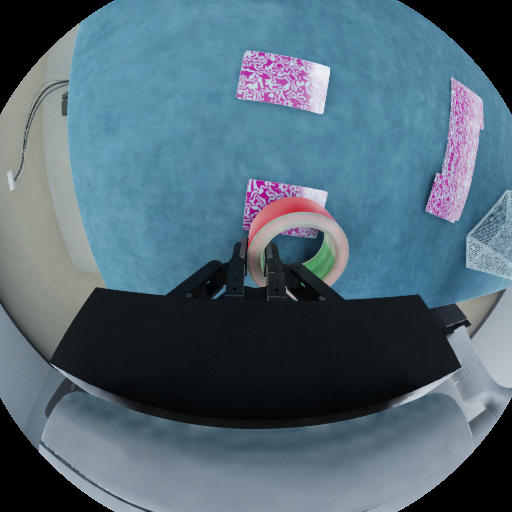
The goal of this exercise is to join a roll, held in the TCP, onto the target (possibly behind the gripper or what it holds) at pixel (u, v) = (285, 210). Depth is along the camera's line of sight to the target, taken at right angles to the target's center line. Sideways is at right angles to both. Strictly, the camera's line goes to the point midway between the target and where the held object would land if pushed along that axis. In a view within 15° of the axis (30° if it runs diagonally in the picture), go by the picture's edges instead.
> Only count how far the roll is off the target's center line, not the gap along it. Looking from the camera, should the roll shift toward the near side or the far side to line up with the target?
Near side

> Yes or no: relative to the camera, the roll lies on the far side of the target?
Yes

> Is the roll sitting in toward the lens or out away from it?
out
